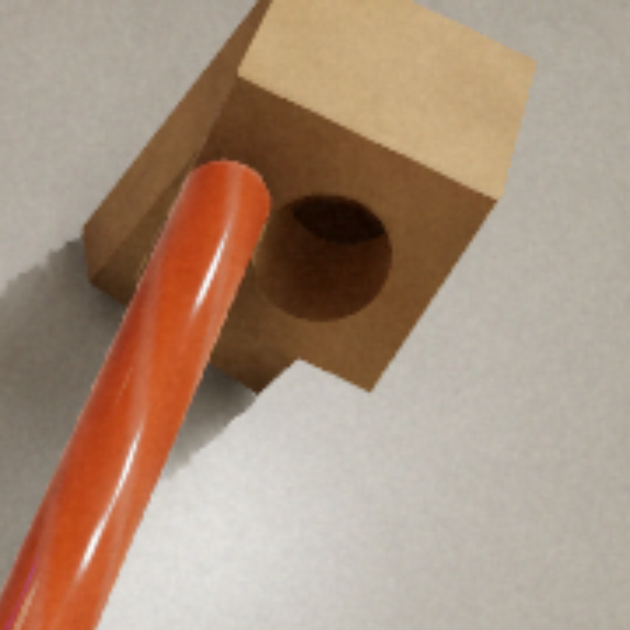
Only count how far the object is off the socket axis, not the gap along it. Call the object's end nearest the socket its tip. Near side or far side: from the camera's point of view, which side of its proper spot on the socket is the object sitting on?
Near side

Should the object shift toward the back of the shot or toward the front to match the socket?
Toward the back

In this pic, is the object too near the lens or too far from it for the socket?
Too near

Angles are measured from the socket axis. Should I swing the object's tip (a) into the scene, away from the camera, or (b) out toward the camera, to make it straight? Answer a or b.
a

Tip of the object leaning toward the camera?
Yes

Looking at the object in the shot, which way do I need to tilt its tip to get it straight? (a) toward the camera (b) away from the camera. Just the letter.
b

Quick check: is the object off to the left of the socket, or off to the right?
It's off to the left.

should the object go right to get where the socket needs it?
yes
